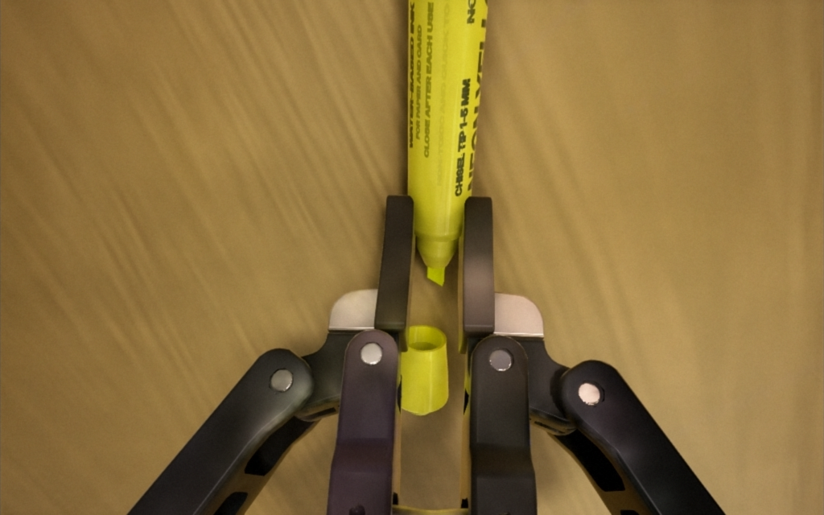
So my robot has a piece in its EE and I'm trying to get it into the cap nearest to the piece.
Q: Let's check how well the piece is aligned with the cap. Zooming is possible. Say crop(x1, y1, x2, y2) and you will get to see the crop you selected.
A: crop(350, 140, 590, 380)
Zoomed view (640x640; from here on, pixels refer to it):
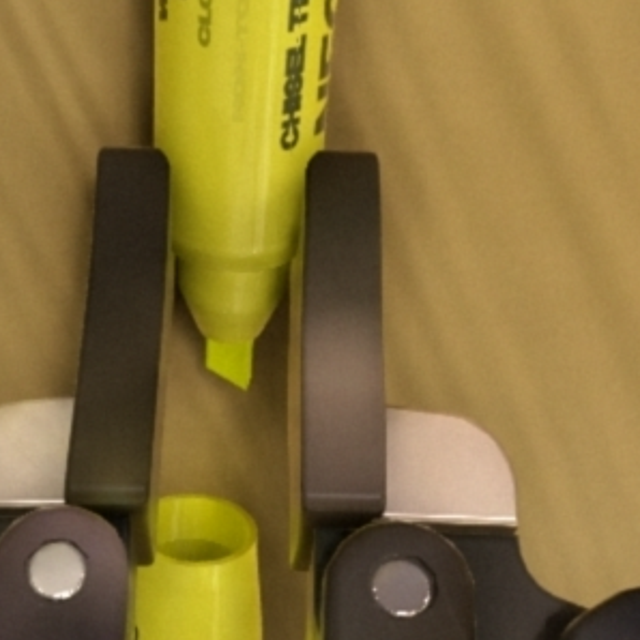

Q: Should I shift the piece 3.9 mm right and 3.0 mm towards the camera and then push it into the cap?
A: No. That move goes the wrong way. Swing the piece's tail end 10° away from the camera, pivoting on its leading end. Shift the piece 3.9 mm left and 3.0 mm towards the camera. Then guide it straight in.

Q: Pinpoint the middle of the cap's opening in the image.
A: [194, 528]

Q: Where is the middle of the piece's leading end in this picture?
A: [236, 381]

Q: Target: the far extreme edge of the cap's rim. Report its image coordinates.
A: [196, 497]

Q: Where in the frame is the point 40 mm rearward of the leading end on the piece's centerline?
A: [252, 55]

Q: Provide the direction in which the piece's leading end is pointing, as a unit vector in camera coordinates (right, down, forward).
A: [-0.01, 0.81, 0.58]

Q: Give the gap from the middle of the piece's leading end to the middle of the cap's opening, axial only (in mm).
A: 18.3 mm

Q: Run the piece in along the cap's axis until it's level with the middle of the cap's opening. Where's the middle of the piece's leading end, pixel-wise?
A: [228, 516]
